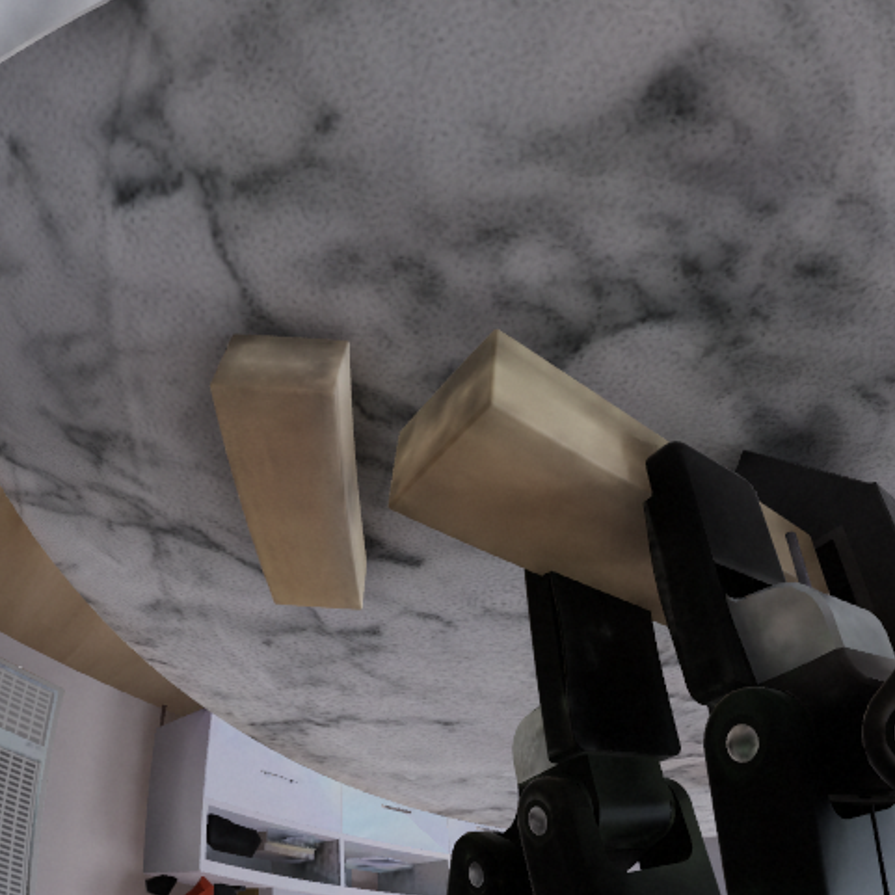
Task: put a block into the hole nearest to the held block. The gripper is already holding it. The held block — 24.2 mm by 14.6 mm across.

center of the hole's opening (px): [791, 604]
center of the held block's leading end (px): [770, 594]
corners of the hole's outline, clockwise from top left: [731, 599], [832, 538], [859, 610], [749, 668]
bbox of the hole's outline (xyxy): [731, 538, 859, 668]
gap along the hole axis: 3.5 mm
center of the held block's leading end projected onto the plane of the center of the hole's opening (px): [780, 598]
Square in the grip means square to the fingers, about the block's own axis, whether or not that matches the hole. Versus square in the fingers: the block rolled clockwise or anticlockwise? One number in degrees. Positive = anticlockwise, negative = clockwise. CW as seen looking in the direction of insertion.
1.2
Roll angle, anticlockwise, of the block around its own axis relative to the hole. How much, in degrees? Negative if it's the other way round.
-0.1
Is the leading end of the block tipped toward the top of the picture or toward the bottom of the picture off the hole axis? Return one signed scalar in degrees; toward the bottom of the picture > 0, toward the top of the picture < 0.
0.7
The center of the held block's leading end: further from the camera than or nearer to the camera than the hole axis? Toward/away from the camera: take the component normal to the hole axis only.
further
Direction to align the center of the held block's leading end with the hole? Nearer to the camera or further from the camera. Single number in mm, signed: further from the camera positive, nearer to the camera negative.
-3.0
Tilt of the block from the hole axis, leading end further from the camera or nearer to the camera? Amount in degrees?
1.0° nearer
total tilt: 1.2°
